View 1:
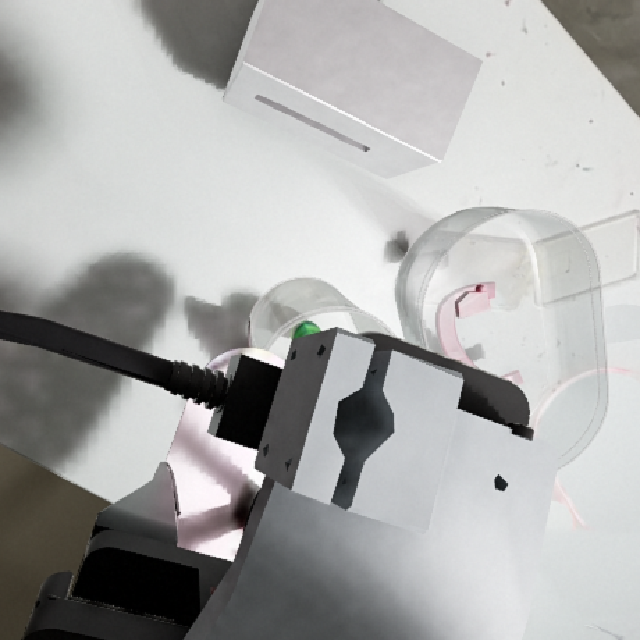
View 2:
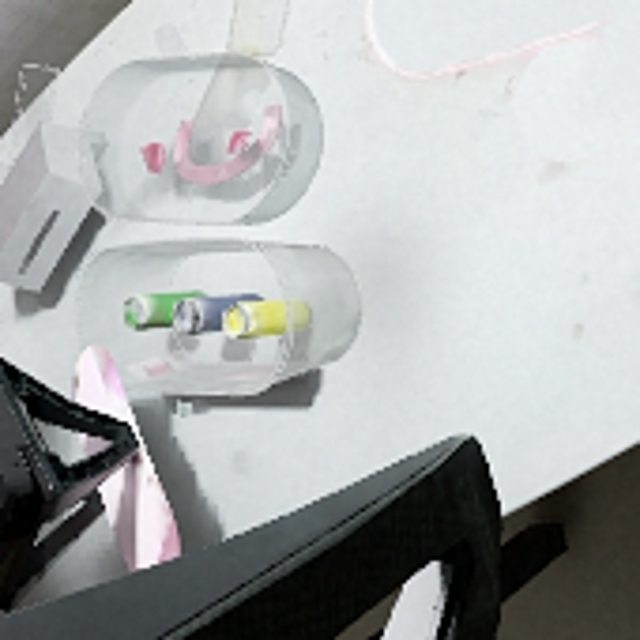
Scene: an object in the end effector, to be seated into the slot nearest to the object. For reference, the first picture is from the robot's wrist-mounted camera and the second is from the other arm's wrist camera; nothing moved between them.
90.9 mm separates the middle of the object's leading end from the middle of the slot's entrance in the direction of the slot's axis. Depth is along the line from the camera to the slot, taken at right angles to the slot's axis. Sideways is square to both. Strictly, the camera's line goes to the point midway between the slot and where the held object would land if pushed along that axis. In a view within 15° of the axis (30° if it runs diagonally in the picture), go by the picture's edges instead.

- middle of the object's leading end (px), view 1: (266, 350)
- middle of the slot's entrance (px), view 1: (313, 123)
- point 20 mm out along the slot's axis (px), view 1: (295, 172)
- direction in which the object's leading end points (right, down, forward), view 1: [0.34, -0.94, -0.07]
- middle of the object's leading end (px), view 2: (81, 355)
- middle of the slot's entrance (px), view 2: (37, 242)
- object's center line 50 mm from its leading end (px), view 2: (108, 438)
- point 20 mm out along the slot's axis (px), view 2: (44, 269)
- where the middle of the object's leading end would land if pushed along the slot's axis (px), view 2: (45, 222)
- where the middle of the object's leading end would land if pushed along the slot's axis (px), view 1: (348, 137)
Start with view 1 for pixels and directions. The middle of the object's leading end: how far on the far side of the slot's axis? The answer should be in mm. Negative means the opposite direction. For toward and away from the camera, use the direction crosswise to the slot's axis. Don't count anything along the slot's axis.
2
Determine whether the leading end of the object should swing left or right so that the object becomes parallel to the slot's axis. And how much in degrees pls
right, 0.9°
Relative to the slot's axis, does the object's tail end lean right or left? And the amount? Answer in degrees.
right, 0.9°
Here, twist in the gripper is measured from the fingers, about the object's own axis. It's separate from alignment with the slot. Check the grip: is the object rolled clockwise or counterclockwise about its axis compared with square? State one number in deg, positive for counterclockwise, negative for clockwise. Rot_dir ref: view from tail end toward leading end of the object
-2.0
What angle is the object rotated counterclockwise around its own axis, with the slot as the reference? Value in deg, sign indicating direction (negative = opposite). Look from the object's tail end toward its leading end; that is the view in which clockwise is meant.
1.0
